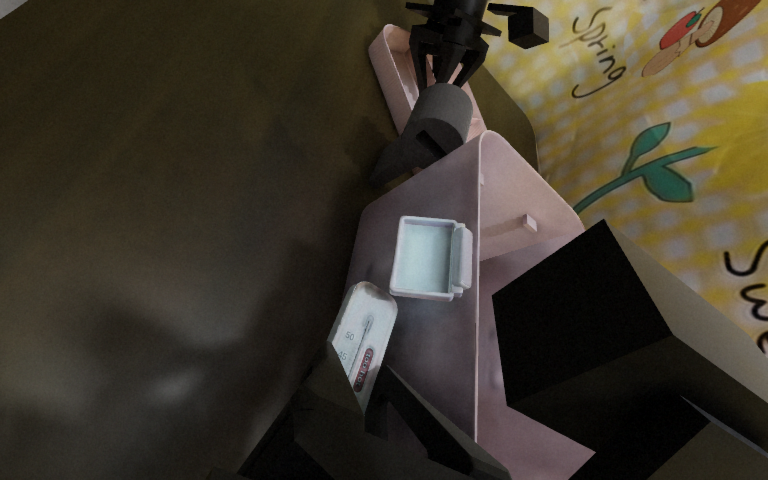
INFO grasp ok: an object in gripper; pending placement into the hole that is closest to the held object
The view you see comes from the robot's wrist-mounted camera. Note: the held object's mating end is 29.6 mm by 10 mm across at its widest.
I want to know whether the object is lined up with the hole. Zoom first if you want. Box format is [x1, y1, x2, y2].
[150, 60, 540, 450]
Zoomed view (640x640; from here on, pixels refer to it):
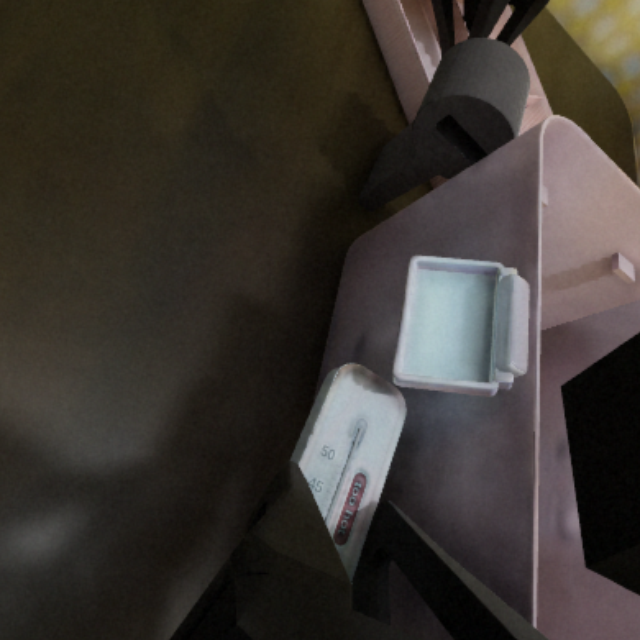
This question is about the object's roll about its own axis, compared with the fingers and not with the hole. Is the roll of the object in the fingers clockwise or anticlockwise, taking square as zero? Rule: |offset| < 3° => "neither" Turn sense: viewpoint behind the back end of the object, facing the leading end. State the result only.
Clockwise
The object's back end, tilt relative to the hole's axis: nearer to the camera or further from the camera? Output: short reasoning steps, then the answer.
Leading end at (372, 378)
30 mm back along its center line: (341, 461)
If it were straight, that would be at (343, 460)
The difference has a component of 2.2 px further from the camera
At about 1.16 px/mm, that's 2.2 / 1.16 = 1.9 mm
Its back end leans asin(1.9 / 30) = 4° that way, so its leading end points nearer to the camera
Answer: Further
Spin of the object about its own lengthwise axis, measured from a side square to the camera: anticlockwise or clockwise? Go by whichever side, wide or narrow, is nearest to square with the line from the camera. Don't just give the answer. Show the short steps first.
Across its leading end, its midline runs from (346, 361) to (397, 393)
Square to the camera, that would run from (341, 366) to (402, 389)
So it's rolled about 26° clockwise
Answer: Clockwise
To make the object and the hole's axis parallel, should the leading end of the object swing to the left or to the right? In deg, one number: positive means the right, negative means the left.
-1
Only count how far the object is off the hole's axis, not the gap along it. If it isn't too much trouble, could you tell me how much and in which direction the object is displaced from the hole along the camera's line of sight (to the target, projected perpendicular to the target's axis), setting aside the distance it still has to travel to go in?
5.0 mm toward the camera
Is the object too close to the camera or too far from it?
Too close
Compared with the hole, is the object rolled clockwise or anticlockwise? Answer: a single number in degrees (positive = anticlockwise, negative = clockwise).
5
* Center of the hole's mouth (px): (462, 141)
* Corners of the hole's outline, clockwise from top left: (433, 125), (449, 113), (490, 157), (474, 167)
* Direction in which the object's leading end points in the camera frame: [0.31, -0.78, 0.54]
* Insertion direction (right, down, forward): [0.28, -0.75, 0.59]
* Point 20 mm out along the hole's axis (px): (453, 167)
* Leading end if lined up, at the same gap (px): (379, 387)
